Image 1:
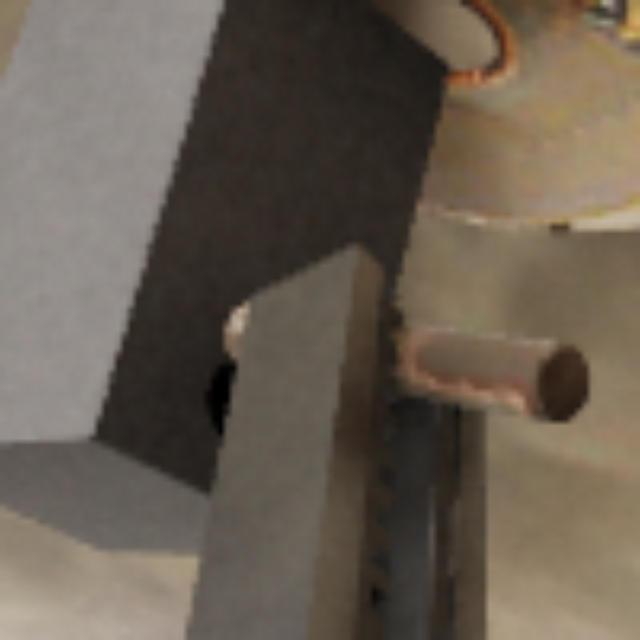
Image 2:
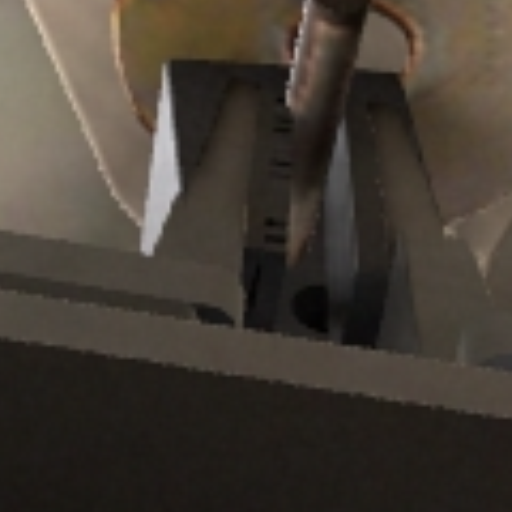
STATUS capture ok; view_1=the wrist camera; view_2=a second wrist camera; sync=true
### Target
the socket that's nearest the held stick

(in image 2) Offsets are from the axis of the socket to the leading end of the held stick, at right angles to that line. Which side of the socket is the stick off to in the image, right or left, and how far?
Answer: Left, 6.7 mm

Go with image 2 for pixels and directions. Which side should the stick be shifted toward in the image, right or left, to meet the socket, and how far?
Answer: Right, 6.7 mm

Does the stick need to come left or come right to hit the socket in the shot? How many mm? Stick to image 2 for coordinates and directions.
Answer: Right, 6.7 mm

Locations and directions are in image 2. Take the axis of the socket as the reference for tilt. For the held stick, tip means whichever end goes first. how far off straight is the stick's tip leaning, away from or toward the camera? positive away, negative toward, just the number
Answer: +12°

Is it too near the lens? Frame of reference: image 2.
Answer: No

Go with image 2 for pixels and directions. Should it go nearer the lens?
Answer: Yes

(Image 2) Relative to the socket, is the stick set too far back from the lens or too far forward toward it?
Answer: Too far back from the lens, 2.9 mm.
